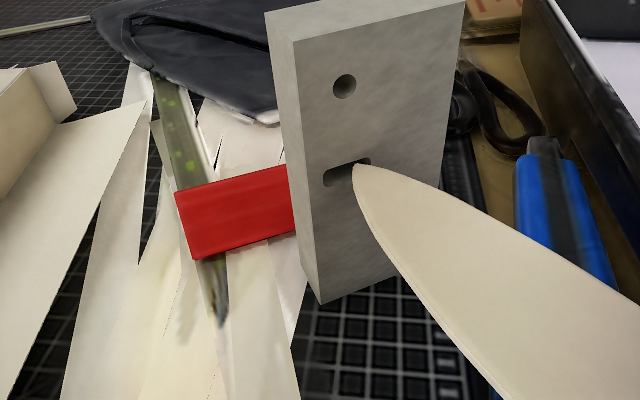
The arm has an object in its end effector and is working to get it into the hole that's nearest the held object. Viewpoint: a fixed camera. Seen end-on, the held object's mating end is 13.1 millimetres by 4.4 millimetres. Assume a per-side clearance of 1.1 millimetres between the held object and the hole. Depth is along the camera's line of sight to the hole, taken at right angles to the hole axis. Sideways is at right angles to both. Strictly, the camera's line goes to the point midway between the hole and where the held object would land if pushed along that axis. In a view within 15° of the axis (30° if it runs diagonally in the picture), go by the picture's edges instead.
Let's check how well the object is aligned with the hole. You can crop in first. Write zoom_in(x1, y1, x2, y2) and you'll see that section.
zoom_in(250, 90, 470, 310)
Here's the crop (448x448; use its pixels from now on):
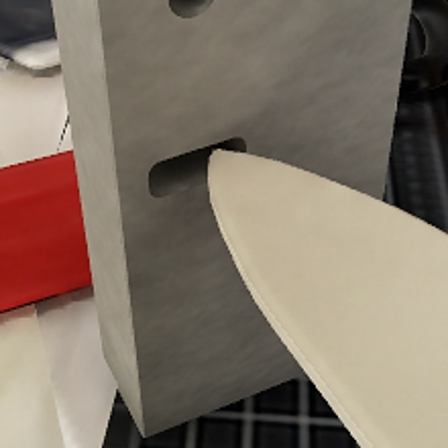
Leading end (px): (215, 159)
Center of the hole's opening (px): (198, 167)
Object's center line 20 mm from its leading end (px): (284, 219)
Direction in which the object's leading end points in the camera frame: [-0.36, -0.42, 0.84]
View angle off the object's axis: 34°
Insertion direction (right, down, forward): [-0.39, -0.60, 0.70]
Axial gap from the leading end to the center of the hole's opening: 2 mm
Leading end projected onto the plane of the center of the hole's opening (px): (210, 153)
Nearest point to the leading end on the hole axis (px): (202, 173)

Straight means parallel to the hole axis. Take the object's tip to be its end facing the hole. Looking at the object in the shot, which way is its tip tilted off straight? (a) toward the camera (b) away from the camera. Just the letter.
b

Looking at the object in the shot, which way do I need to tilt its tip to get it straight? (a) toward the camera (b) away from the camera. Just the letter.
a

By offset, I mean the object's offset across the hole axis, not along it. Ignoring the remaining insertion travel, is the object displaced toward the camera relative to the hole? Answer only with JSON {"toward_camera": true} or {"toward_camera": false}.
{"toward_camera": true}

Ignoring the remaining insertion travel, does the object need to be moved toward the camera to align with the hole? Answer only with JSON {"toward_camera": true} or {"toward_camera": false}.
{"toward_camera": false}

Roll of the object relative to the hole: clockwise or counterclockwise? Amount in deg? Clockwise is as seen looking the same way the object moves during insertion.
8° counterclockwise

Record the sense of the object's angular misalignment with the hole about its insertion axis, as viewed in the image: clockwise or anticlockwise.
anticlockwise
